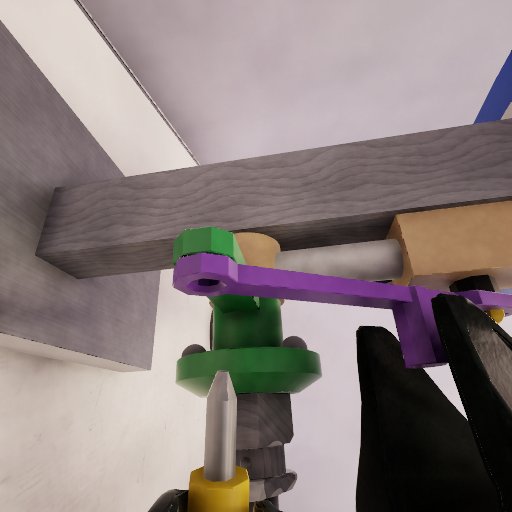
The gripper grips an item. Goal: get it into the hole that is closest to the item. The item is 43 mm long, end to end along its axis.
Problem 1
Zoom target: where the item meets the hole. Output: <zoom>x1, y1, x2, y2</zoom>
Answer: <zoom>100, 210, 400, 510</zoom>
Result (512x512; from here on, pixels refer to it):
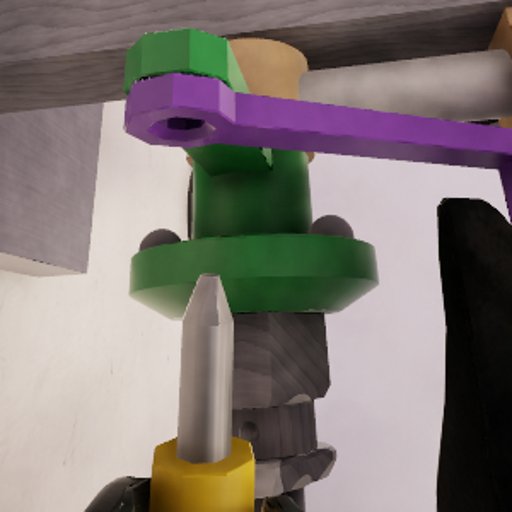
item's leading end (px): (209, 274)
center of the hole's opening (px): (181, 129)
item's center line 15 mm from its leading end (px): (205, 392)
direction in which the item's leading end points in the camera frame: [0.01, -0.97, 0.25]
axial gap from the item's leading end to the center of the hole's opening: 23.5 mm
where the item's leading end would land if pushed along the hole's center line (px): (210, 119)
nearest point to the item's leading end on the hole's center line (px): (177, 278)
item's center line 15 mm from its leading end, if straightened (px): (208, 397)
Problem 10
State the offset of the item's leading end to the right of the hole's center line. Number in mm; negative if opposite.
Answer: 4.6
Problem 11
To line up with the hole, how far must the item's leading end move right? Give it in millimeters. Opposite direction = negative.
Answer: -4.6
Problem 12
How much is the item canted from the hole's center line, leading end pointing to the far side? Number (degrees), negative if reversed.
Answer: -12
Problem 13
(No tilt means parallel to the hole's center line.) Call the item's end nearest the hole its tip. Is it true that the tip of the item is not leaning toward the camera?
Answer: No
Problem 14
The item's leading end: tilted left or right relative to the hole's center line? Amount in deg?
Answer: 1° right
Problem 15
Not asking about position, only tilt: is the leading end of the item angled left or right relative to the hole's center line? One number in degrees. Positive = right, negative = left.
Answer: 1
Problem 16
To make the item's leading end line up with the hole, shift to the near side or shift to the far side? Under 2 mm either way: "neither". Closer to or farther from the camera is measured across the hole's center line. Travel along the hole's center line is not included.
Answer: far side
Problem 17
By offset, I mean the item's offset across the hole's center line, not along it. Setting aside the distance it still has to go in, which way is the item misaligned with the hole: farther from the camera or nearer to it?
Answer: Nearer
